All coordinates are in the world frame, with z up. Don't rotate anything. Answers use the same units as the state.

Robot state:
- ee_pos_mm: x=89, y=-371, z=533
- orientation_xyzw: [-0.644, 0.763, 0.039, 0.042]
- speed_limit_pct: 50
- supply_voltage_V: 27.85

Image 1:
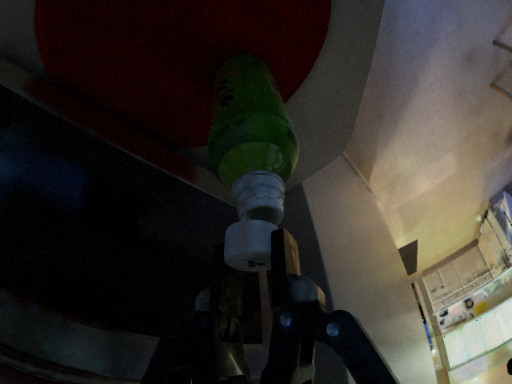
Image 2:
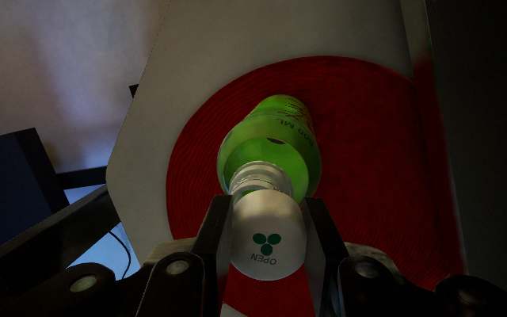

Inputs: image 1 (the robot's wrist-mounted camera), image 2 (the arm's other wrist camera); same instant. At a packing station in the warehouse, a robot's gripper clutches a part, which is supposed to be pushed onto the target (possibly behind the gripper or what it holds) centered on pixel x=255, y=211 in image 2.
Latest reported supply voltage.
27.85 V
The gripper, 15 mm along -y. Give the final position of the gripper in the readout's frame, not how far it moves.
x=89, y=-386, z=533
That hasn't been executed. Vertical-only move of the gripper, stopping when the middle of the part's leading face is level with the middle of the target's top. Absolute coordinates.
x=89, y=-371, z=525
